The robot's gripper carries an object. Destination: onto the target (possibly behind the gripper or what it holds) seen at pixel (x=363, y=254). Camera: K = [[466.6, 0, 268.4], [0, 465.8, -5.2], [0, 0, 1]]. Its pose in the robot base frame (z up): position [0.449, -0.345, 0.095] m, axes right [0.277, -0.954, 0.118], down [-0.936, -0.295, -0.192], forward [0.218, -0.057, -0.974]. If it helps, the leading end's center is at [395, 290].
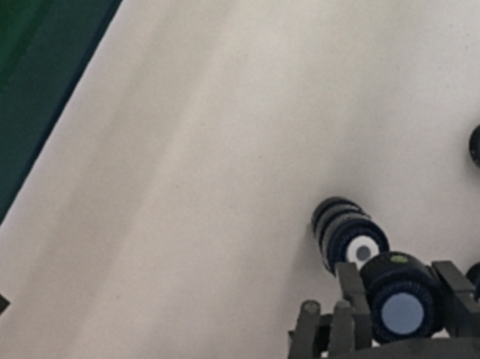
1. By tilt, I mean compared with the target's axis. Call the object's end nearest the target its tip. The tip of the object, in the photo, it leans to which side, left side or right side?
right

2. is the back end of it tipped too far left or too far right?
left

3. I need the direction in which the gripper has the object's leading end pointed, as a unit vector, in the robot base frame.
[0.24, -0.06, -0.97]

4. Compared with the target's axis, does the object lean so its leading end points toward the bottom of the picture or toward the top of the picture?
Up

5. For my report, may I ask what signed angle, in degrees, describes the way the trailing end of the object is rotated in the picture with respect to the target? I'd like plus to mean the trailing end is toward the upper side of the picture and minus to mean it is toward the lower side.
-12.6°

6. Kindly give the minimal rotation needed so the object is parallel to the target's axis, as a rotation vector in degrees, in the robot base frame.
[4, 14, 0]

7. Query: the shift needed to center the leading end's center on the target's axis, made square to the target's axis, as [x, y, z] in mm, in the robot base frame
[0.1, 0.1, 0.0]
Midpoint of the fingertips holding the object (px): [397, 291]
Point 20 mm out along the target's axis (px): [379, 271]
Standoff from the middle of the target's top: 37 mm
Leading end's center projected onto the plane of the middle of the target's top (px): [363, 254]
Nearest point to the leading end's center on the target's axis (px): [395, 289]
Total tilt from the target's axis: 14.6°
